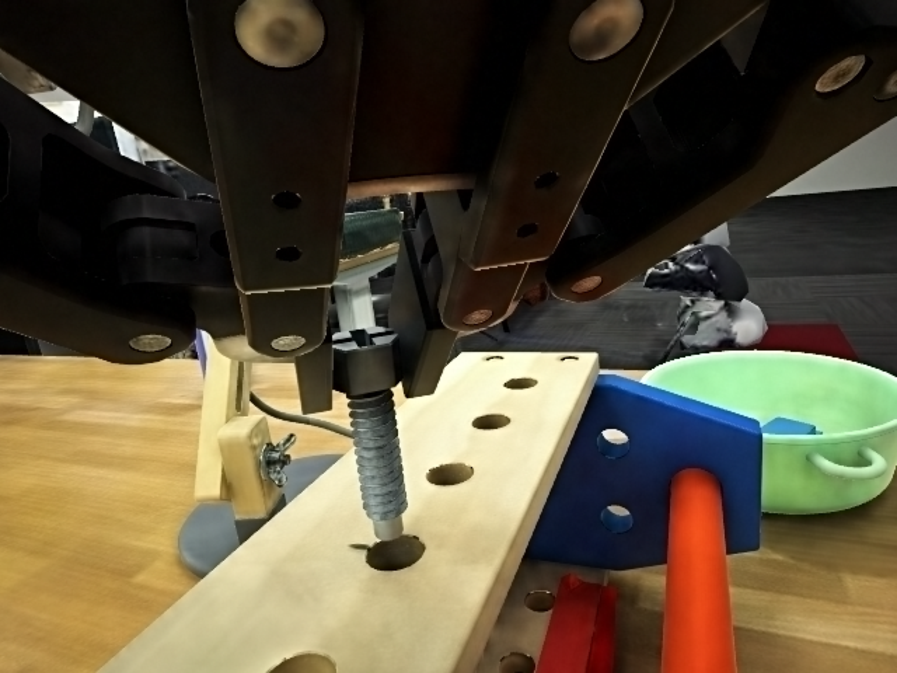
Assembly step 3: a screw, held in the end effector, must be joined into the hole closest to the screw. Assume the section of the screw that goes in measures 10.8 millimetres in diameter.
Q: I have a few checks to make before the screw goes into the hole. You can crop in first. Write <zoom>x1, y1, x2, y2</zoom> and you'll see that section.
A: <zoom>260, 390, 500, 630</zoom>
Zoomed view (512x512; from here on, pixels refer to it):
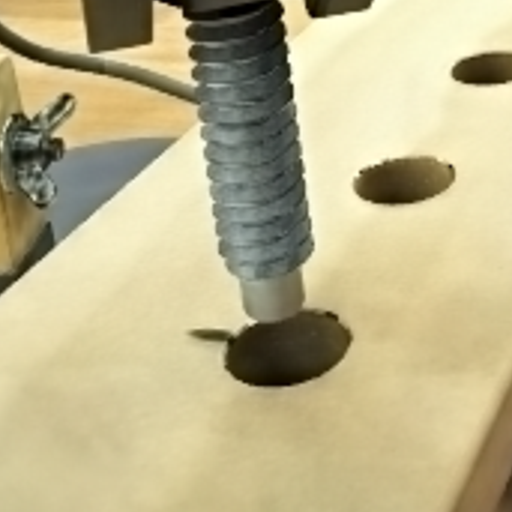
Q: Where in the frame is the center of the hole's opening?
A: [287, 346]
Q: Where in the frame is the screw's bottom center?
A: [274, 306]
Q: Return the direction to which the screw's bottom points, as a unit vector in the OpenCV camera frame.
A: [0.10, 0.96, 0.27]
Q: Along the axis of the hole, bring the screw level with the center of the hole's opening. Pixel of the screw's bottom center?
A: [278, 330]
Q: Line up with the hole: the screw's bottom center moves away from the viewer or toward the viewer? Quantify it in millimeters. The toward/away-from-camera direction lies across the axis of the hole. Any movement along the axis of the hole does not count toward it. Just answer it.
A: Toward, 3 mm
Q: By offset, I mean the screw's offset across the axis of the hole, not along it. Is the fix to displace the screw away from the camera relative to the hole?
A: No
